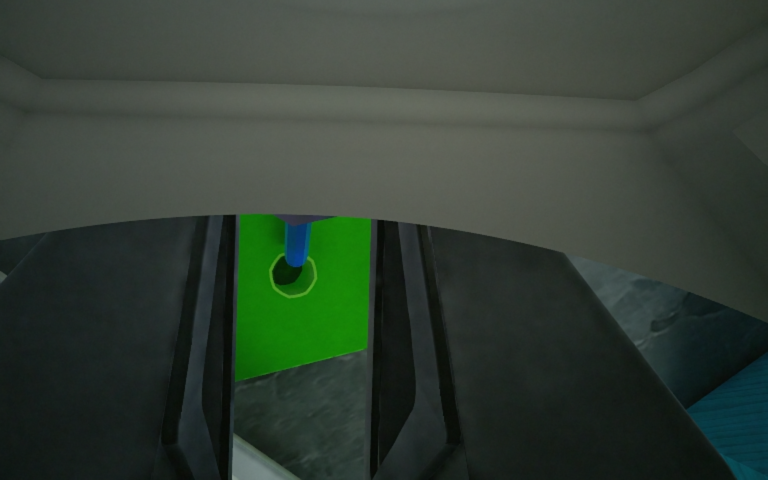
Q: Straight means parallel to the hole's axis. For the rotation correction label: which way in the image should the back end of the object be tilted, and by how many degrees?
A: Right, 5°
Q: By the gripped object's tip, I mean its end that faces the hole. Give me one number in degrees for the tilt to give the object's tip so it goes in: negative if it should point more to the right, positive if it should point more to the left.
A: +5°
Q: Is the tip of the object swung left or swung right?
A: It's swung right.
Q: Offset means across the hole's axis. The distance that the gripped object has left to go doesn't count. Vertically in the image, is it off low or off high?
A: High
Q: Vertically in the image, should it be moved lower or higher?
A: Lower
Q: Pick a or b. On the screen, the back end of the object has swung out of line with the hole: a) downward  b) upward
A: b
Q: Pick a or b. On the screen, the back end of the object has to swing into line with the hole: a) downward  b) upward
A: a
